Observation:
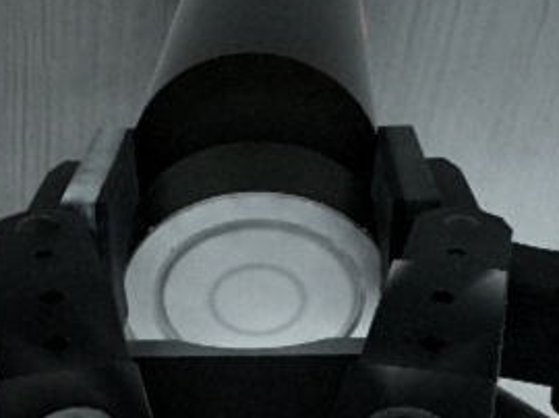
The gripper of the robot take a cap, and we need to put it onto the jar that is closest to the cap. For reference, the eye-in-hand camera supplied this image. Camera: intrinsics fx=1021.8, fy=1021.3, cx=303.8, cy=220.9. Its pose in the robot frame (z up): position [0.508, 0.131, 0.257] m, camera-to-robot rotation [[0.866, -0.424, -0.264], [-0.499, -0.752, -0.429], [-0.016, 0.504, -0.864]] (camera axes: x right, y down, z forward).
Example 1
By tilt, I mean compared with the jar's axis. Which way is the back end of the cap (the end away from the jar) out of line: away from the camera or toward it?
Away from the camera

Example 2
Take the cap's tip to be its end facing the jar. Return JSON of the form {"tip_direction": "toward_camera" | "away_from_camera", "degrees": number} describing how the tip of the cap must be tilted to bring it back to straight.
{"tip_direction": "away_from_camera", "degrees": 9}

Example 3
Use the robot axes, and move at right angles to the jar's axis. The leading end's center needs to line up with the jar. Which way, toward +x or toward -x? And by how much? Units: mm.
+x, 4.9 mm

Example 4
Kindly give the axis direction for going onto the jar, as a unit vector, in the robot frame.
[0.00, 0.00, -1.00]

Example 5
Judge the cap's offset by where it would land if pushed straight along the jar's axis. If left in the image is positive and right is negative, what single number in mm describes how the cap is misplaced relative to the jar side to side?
-1.6 mm

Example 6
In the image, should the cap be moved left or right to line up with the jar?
Left

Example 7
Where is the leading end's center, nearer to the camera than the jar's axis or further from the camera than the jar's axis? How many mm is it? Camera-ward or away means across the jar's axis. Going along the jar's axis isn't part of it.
further, 10.2 mm

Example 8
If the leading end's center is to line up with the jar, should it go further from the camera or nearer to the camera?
nearer

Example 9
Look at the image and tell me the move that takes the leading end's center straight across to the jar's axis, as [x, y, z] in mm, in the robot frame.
[4.9, 9.1, 0.0]

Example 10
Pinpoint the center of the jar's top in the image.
[255, 173]

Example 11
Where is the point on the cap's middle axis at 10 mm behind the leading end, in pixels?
[257, 288]

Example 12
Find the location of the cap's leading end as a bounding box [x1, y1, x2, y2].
[129, 141, 383, 335]

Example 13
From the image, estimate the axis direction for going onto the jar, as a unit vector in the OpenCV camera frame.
[0.02, -0.50, 0.86]

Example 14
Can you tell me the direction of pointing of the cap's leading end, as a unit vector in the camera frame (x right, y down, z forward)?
[-0.04, -0.64, 0.77]

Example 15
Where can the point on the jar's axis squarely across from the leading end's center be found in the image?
[253, 189]

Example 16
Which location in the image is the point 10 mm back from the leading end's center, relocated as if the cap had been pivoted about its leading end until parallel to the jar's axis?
[253, 280]

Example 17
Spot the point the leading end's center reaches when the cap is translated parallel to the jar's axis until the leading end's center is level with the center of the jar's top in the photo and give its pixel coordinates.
[259, 228]
